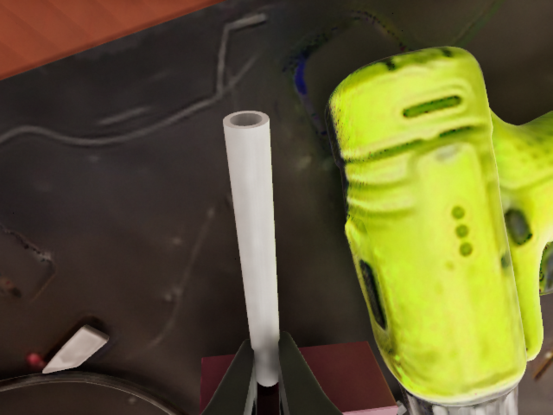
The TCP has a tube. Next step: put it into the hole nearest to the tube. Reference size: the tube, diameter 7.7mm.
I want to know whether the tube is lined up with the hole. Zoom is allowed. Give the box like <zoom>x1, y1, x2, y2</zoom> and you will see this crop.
<zoom>200, 275, 340, 415</zoom>
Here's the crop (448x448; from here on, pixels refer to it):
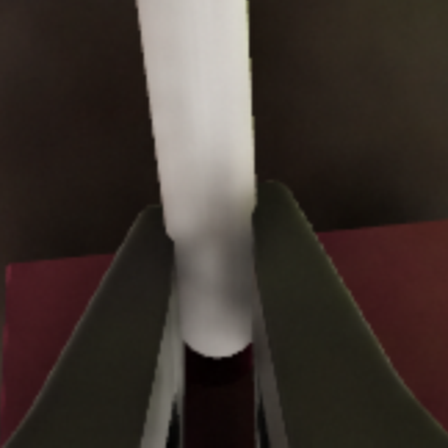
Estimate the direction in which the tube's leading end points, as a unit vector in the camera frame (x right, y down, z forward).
[0.03, 0.81, 0.59]
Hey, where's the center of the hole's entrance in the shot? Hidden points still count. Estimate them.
[212, 343]
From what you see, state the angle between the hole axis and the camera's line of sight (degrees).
37.1
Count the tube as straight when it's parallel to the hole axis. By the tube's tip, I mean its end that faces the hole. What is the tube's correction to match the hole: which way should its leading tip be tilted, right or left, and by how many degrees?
Left, 3.2 degrees
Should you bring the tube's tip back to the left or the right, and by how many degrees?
The left, 3.2°
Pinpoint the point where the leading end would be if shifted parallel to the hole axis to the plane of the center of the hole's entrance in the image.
[218, 359]
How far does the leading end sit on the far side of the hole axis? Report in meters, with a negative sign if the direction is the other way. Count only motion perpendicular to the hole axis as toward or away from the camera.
-0.0017
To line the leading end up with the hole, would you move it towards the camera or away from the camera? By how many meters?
0.0017 m away
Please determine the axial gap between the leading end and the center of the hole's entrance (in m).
0.0061
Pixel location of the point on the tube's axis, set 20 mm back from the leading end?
[207, 184]
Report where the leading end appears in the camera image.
[219, 316]
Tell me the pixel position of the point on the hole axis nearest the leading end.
[213, 300]
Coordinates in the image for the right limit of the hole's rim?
[259, 344]
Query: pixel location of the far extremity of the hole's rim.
[213, 303]
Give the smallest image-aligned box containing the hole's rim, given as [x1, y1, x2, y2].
[165, 303, 259, 387]
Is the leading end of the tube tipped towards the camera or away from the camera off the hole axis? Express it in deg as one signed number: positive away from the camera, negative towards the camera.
+8.8
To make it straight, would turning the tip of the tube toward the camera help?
Yes
